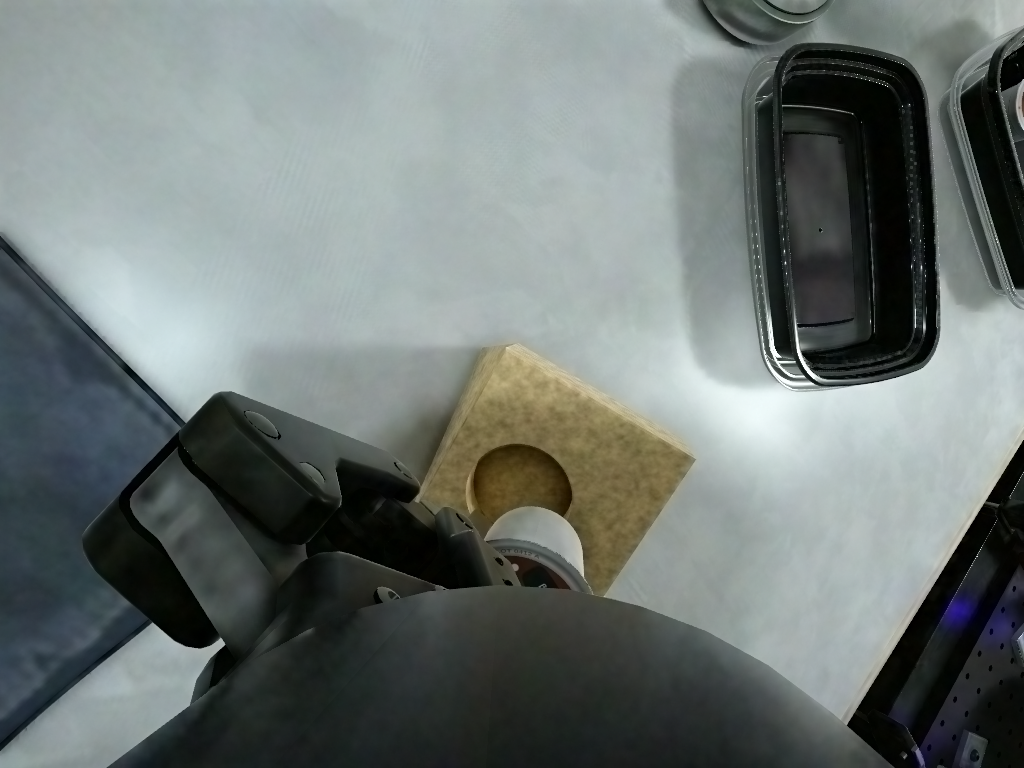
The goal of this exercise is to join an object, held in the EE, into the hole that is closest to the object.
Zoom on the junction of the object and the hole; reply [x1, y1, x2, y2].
[390, 400, 680, 690]
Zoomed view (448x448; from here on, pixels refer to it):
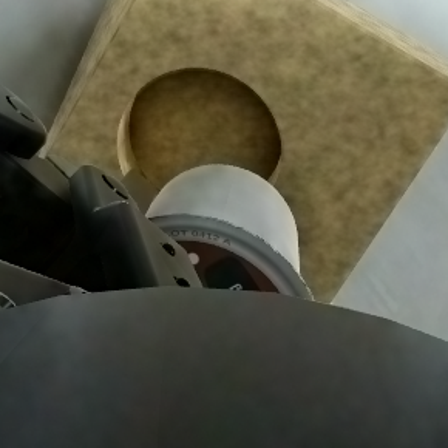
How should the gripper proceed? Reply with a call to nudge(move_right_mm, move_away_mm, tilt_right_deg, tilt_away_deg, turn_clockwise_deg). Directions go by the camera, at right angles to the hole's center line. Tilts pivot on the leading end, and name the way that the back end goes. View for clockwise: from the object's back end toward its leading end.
nudge(-12.7, -11.4, 1, -1, 0)
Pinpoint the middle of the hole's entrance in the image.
(198, 148)
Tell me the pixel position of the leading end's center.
(222, 234)
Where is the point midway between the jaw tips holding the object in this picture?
(206, 307)
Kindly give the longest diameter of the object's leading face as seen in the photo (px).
153 px
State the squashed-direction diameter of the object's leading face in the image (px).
139 px
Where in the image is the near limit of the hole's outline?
(222, 72)
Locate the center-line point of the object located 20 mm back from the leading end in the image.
(210, 275)
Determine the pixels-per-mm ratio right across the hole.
3.7
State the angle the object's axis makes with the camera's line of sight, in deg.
27.0 deg
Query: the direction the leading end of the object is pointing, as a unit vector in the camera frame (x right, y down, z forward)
[0.17, -0.14, 0.97]
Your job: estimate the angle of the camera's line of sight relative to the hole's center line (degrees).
21.2 deg
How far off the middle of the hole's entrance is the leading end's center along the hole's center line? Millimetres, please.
19.1 mm
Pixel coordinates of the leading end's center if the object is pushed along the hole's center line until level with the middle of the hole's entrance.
(230, 203)
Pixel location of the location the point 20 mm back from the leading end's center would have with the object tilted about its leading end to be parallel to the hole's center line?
(211, 274)
